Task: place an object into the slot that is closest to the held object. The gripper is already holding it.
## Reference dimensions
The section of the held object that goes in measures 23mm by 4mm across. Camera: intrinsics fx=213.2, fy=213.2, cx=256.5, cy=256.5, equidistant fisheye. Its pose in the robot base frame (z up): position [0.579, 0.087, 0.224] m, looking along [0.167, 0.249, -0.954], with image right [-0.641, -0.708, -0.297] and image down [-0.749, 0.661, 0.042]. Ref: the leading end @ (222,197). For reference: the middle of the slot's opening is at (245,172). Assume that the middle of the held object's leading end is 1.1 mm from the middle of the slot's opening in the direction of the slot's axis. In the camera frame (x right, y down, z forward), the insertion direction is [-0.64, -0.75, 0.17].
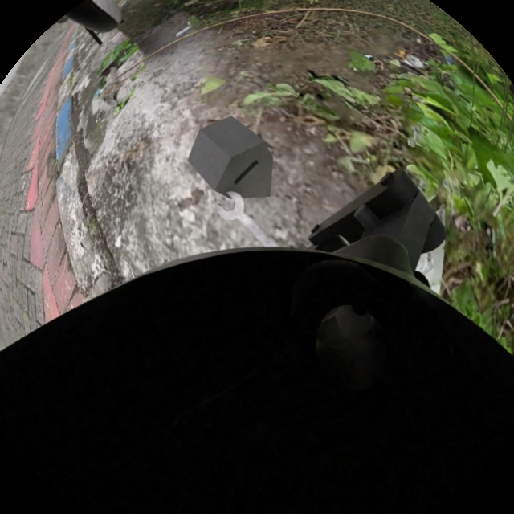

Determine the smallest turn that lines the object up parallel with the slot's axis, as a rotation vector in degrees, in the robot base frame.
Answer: [0, 4, -3]
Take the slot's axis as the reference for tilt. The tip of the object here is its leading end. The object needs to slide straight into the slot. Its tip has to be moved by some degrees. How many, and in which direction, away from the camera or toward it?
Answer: 4 degrees, away from the camera.
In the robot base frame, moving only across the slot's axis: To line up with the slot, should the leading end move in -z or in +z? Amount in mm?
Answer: 0 mm
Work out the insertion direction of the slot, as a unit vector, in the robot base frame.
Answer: [1.00, 0.00, 0.00]
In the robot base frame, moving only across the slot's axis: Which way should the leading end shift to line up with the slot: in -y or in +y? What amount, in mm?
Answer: -y, 27 mm
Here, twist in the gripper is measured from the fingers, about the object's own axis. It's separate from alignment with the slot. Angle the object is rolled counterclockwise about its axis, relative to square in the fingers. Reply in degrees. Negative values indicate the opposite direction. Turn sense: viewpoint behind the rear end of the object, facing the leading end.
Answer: 0
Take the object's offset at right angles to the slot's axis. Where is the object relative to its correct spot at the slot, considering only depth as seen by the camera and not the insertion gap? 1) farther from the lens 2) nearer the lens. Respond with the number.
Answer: 1
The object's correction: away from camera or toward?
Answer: Toward the camera.
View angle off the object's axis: 66 degrees
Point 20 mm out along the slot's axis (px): (262,188)
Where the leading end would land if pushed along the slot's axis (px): (221,197)
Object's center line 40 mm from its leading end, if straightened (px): (255,234)
